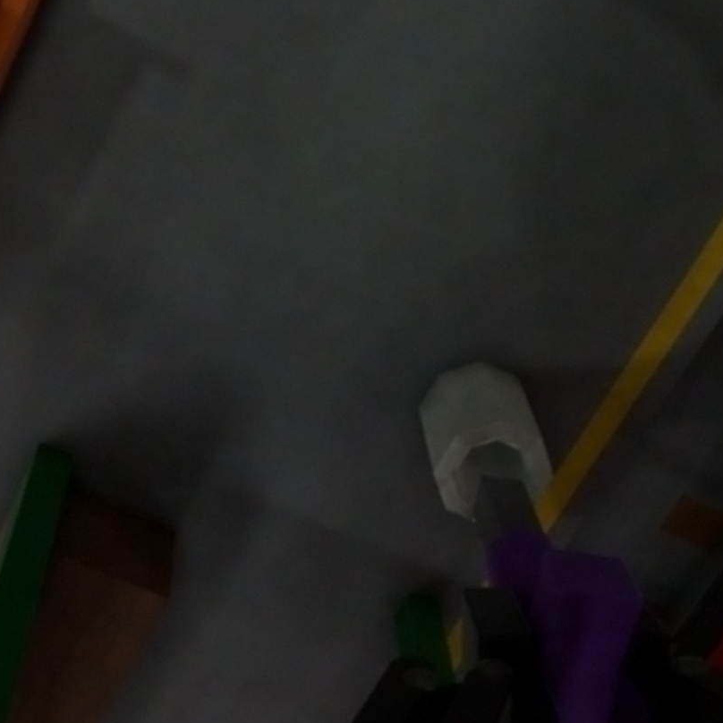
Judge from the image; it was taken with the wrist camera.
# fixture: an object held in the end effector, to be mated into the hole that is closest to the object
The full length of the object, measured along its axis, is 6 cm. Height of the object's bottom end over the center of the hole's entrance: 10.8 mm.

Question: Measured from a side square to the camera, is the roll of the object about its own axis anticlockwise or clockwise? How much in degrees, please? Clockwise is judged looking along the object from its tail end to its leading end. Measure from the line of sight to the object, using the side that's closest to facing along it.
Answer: Clockwise, 30 deg
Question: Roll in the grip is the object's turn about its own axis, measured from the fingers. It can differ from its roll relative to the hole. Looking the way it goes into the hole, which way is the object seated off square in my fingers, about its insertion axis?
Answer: Clockwise
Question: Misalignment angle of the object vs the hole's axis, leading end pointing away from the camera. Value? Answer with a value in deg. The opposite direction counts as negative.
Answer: +6
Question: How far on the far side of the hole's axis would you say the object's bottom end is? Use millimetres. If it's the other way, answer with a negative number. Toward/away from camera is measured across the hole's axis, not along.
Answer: -4.7
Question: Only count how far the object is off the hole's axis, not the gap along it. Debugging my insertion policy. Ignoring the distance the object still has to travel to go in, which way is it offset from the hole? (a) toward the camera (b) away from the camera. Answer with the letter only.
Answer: a
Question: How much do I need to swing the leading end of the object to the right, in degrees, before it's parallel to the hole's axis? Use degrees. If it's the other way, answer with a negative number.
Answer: +2
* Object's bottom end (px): (495, 489)
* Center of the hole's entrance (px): (494, 475)
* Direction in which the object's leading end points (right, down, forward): [-0.03, -0.23, 0.97]
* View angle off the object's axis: 30 deg
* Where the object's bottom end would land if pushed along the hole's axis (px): (485, 456)
